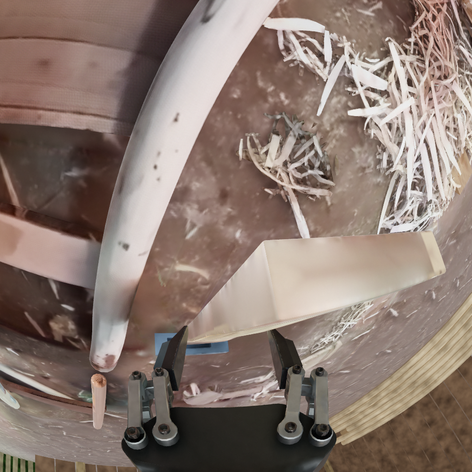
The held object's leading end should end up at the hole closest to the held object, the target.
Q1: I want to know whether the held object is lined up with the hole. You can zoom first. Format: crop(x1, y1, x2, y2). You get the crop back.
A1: crop(140, 250, 260, 370)
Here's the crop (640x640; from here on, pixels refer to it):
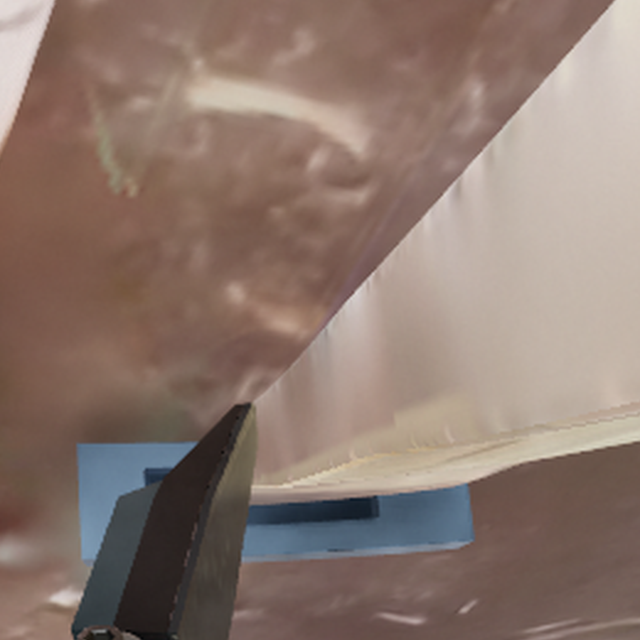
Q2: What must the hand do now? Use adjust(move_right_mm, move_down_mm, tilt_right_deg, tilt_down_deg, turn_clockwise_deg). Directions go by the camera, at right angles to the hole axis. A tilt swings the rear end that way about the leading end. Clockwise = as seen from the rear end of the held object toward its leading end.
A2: adjust(-18.5, 6.0, -1, -6, 2)
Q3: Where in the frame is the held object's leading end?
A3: [338, 472]
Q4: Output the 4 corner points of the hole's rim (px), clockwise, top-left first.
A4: [143, 467], [374, 459], [380, 518], [146, 528]
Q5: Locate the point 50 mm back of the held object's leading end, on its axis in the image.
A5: [368, 462]
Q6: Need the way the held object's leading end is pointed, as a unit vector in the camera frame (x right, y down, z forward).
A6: [-0.26, 0.44, 0.86]
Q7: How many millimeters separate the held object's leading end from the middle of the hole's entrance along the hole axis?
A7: Unclear when looking along the axis: probably 0 to 17 mm. A side view would help.
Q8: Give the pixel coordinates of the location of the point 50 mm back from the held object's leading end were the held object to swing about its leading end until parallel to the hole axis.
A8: [365, 440]
